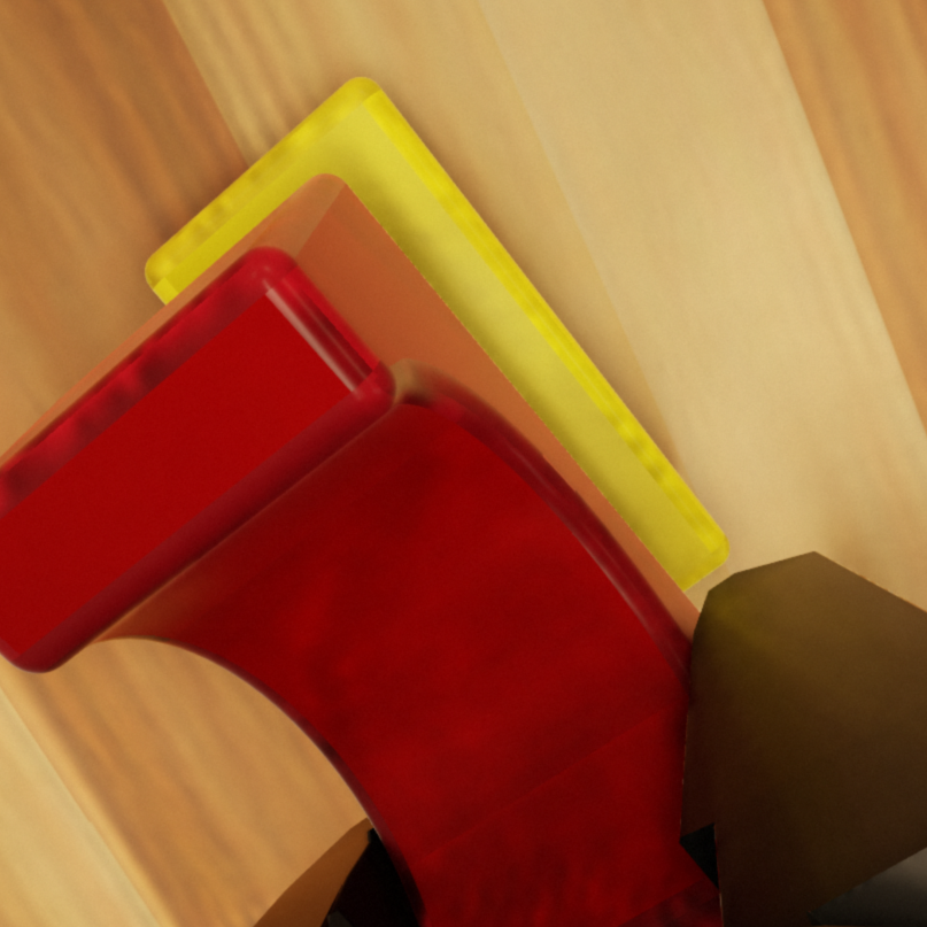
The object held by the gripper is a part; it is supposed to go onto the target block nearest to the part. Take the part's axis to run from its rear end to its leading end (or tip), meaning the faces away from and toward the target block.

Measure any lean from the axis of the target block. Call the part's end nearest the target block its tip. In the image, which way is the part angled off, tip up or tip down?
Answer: Tip up
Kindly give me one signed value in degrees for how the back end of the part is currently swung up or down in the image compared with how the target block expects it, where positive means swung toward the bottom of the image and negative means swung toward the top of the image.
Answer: +8°
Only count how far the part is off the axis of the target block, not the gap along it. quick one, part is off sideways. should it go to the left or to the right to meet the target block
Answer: to the right
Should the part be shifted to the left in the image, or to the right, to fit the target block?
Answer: It should be shifted to the right.
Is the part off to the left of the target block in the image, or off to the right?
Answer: It's off to the left.
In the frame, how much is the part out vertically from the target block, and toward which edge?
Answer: 8 mm, toward the bottom edge
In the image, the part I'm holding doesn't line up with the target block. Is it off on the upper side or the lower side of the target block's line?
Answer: lower
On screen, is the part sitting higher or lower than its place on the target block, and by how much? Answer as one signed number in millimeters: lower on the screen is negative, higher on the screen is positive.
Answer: -8 mm
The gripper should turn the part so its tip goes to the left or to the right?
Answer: So the tip goes to the left.
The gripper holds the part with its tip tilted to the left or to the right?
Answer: The tip is tilted to the right.
